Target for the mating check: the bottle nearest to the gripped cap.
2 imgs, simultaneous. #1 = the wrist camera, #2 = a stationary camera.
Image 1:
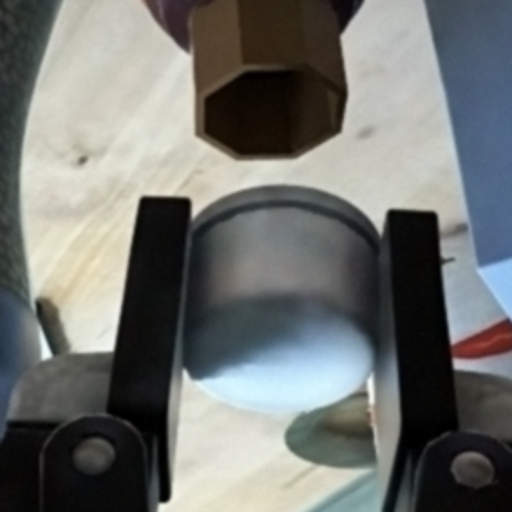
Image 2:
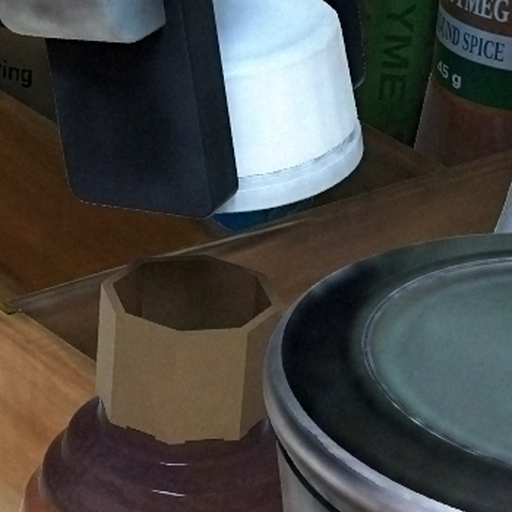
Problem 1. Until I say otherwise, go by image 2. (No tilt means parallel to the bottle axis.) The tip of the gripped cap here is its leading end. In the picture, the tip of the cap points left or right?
right

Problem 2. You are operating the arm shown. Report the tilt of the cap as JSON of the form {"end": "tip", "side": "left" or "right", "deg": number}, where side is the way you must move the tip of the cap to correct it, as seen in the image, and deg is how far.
{"end": "tip", "side": "left", "deg": 11}

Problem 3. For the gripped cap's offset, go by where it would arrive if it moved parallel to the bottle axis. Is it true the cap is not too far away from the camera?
Yes

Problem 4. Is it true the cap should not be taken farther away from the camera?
No

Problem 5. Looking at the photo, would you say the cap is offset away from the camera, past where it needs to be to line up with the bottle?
No

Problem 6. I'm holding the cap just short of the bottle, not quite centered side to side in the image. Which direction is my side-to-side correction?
Leftward.
